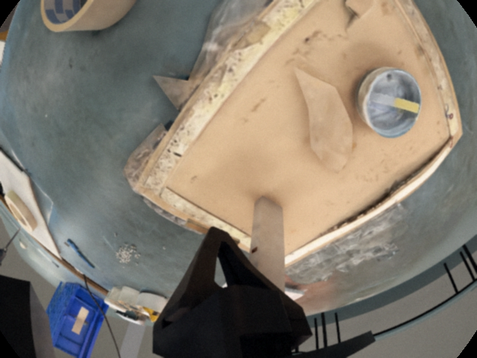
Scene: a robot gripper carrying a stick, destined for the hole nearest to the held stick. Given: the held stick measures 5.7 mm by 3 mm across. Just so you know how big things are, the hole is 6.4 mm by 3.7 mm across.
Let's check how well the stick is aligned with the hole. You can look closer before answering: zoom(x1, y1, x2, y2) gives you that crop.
zoom(210, 200, 310, 300)
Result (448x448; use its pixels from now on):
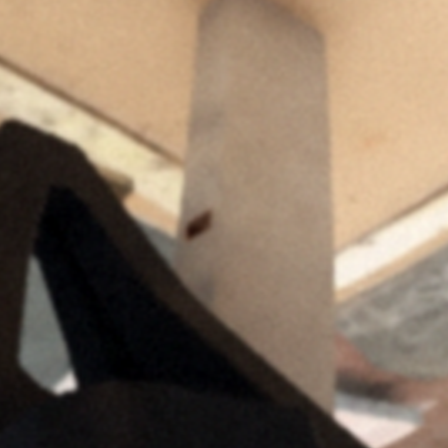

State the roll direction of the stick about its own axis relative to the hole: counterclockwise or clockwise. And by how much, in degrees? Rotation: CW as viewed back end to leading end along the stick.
Hard to tell from this view: somewhere between 7° counterclockwise and 54° counterclockwise. I'd look again from closer, or from another side.

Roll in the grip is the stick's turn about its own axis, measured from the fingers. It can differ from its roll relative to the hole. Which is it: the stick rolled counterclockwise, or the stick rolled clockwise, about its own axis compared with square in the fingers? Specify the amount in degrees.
Unclear from this view: probably between 37° clockwise and 10° counterclockwise. I'd look again from closer, or from another side.

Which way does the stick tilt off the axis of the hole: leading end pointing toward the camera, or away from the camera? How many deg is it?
Hard to tell from this view: probably between 0° and 29° away. A closer look or another angle would help.

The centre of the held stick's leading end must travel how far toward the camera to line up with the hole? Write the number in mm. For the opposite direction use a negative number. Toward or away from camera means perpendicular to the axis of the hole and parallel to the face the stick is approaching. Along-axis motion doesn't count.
-1

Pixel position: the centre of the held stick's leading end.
[125, 193]

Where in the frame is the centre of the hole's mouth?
[198, 225]

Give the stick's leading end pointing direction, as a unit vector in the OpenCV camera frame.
[0.79, 0.46, 0.40]

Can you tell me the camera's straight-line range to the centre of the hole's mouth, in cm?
15.8 cm

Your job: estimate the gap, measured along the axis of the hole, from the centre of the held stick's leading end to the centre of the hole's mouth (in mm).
16 mm

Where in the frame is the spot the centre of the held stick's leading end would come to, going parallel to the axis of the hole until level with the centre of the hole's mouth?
[199, 227]

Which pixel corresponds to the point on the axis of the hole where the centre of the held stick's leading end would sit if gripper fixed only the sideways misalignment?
[124, 191]
